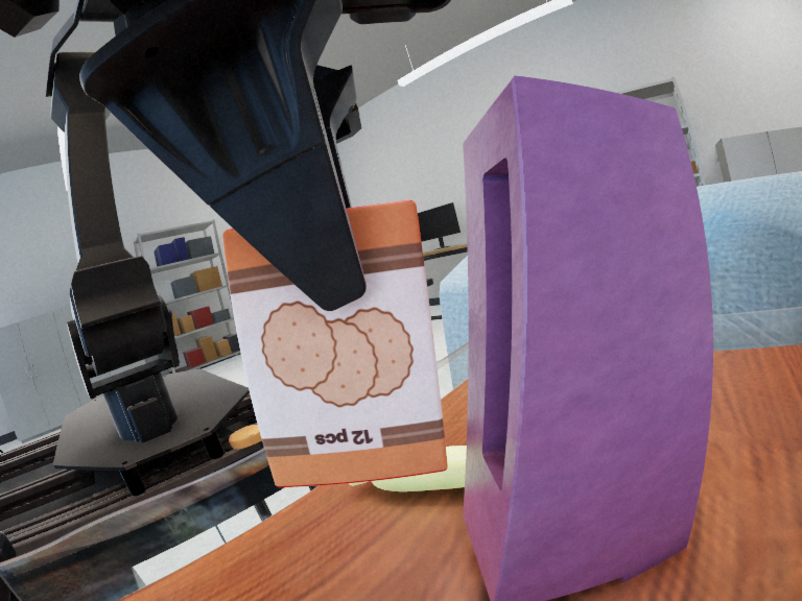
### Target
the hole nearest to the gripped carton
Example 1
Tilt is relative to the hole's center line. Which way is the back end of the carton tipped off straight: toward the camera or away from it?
The back end is tipped away from the camera.

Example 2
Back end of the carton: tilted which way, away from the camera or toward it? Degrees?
Away from the camera, 2°

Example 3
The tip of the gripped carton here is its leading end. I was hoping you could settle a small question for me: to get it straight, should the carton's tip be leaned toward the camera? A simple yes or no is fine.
No

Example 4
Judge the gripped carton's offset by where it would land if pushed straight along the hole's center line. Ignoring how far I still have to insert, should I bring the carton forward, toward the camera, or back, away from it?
I should bring it forward.

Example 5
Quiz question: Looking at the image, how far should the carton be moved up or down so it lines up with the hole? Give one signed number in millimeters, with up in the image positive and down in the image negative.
+1.1 mm

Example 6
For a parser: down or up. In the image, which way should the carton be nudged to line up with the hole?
up

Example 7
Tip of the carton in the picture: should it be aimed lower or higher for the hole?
lower

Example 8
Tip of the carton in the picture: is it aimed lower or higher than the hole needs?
higher
